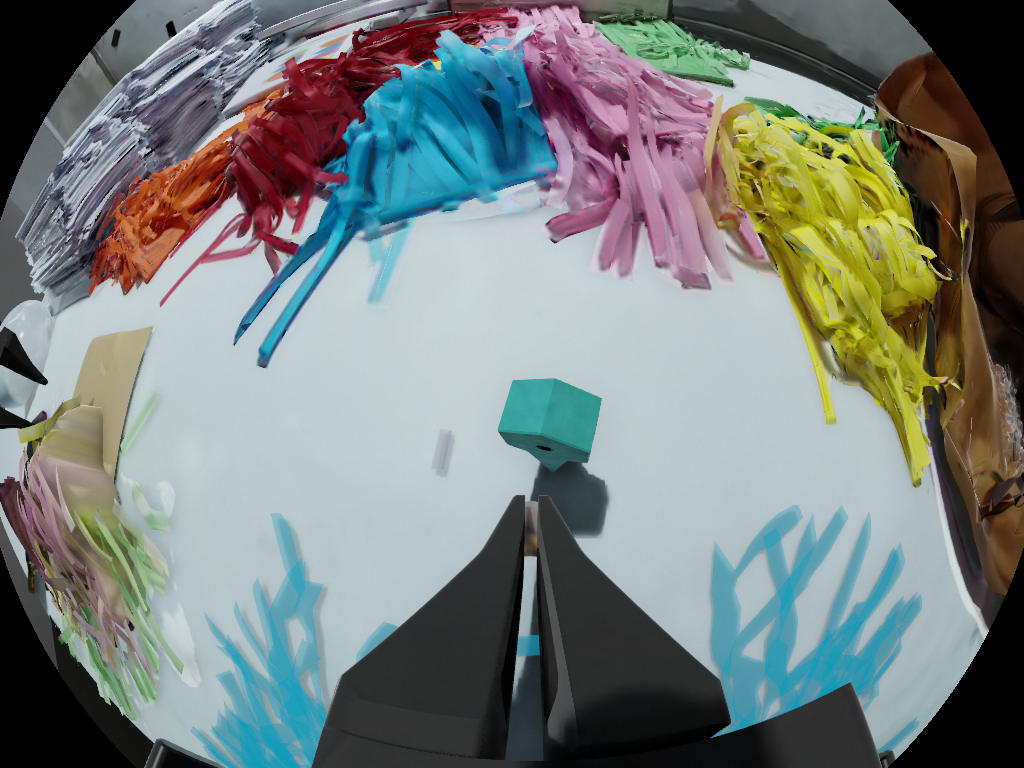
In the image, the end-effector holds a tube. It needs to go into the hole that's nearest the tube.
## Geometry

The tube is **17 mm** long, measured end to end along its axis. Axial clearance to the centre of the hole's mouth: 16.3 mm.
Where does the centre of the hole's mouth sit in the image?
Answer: [544, 448]
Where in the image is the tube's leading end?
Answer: [531, 502]
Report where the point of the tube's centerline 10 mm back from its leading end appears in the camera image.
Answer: [530, 534]
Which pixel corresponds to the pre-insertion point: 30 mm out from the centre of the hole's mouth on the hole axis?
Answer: [517, 545]
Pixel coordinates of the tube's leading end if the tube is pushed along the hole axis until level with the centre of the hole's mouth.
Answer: [545, 453]
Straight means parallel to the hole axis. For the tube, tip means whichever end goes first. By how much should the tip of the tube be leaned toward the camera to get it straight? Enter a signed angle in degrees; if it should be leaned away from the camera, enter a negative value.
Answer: 9.1°
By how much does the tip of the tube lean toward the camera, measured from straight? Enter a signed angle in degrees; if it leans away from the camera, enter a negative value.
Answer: -9.1°
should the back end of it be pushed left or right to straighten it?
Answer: left
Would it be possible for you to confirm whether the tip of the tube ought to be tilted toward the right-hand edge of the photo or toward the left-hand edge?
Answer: It ought to be tilted toward the right-hand edge.
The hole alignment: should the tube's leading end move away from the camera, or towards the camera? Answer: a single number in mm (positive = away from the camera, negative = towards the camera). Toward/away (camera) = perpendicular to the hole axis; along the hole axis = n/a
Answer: -6.8
